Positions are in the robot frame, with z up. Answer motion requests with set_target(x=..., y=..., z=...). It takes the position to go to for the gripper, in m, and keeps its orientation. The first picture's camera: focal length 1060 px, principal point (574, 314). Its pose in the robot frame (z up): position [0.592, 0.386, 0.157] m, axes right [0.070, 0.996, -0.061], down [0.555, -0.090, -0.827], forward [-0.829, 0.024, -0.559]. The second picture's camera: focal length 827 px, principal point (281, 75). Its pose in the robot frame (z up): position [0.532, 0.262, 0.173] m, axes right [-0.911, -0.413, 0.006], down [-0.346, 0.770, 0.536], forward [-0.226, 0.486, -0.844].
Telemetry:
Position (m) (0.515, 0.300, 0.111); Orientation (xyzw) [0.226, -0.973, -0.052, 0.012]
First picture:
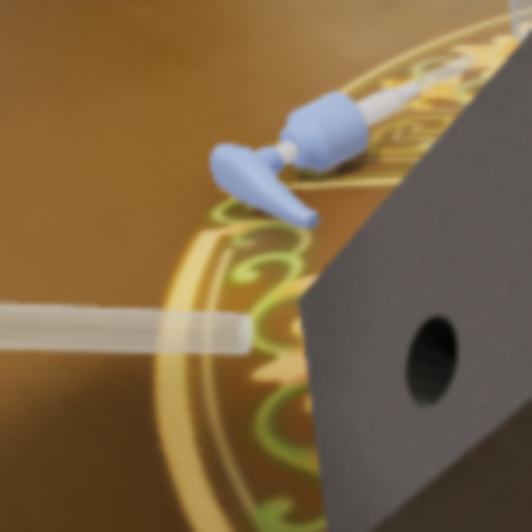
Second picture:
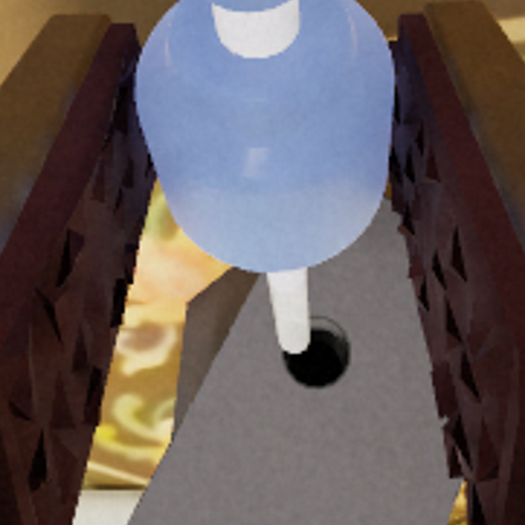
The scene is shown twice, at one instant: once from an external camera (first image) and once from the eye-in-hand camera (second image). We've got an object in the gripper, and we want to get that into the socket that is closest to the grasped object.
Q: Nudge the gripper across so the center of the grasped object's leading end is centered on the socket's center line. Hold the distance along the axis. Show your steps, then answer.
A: Now at (0.515, 0.300, 0.111)
Move by (-0.003, -0.002, 0.000)
x: 0.515 - 0.003 = 0.512
y: 0.300 - 0.002 = 0.298
z: 0.111 + 0.000 = 0.111
Final answer: set_target(x=0.512, y=0.298, z=0.111)
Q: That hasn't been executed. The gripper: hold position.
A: set_target(x=0.515, y=0.300, z=0.111)
